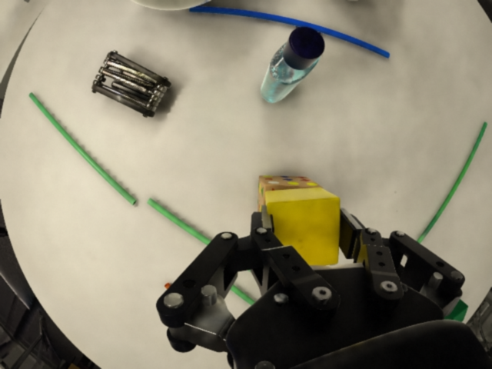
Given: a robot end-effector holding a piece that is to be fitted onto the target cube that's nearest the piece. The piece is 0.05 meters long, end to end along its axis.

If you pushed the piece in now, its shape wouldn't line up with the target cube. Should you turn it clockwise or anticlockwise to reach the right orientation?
Turn it clockwise.

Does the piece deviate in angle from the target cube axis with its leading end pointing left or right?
right

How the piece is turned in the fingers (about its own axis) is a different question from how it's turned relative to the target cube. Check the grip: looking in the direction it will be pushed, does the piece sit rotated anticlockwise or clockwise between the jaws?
It sits rotated anticlockwise between the jaws.

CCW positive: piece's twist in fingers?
+6°

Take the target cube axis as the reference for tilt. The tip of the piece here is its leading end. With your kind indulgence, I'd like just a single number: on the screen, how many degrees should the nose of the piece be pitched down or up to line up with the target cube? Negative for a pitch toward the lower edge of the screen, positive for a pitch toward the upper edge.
+3°

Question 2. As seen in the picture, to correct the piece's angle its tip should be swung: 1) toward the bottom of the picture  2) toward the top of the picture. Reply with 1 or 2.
2
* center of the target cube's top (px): (292, 215)
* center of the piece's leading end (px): (294, 216)
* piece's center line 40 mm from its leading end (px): (303, 231)
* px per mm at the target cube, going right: 1.1
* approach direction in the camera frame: [-0.01, -0.19, 0.98]
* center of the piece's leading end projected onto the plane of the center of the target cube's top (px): (293, 214)
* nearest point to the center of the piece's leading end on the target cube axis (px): (293, 216)
